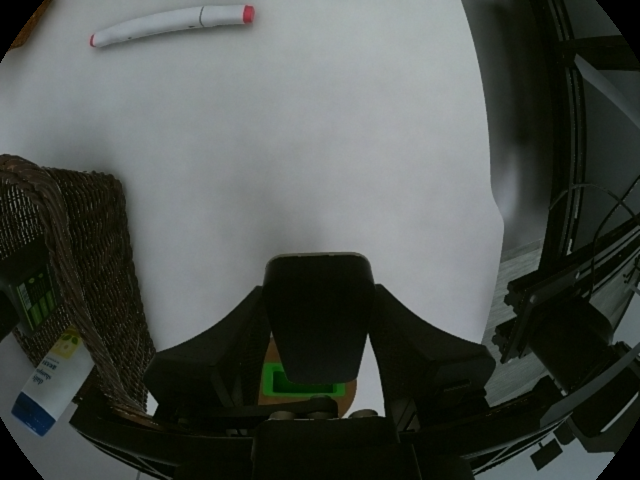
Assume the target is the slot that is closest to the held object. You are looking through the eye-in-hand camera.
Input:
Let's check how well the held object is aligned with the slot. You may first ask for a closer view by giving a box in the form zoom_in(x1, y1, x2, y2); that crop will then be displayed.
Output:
zoom_in(220, 240, 440, 460)
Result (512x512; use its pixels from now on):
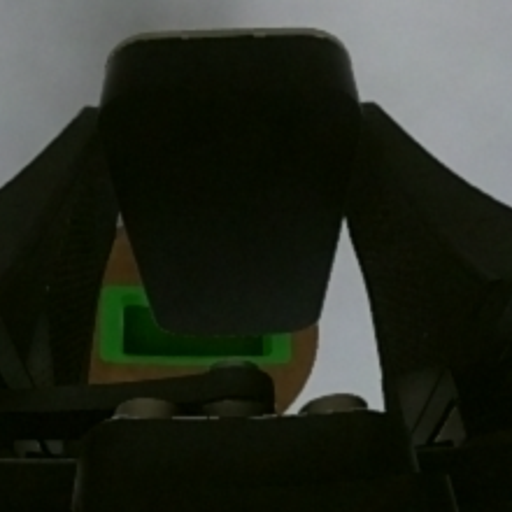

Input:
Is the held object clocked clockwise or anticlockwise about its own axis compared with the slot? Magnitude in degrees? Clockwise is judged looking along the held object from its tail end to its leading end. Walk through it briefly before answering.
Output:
Across its leading end, its midline runs from (177, 312) to (297, 309)
Matched to the slot, that would run from (177, 313) to (297, 308)
So it's rolled about 1° clockwise
=> Clockwise, 1°

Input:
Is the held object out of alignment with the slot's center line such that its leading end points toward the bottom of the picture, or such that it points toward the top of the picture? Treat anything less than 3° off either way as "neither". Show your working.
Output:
Leading end at (237, 312)
50 mm back along its center line: (234, 234)
If it were straight, that would be at (262, 271)
The difference has a component of 38.1 px toward the top of the picture
At about 3.69 px/mm, that's 38.1 / 3.69 = 10.3 mm
Its tail end leans asin(10.3 / 50) = 12° that way, so its leading end points toward the bottom of the picture
=> Down

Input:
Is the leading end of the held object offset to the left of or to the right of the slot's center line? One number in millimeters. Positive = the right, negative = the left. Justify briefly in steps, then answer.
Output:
Leading end at (237, 312), slot at (196, 326)
Gap along the axis ≈ 28.1 mm
Pushed straight in, it lands at (227, 327)
Its miss has a component of 31.8 px to the right
Scale that way ≈ 2.75 px/mm
Offset = 31.8 / 2.75 = 11.6 mm
=> 11.6

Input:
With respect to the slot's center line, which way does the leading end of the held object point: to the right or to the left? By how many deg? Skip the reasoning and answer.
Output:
Right, 8°

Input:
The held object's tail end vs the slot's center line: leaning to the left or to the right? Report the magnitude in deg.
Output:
Left, 8°

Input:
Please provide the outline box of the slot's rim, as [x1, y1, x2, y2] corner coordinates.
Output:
[118, 293, 273, 355]

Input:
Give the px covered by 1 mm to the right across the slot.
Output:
2.8

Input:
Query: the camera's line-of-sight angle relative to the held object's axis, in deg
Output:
24°
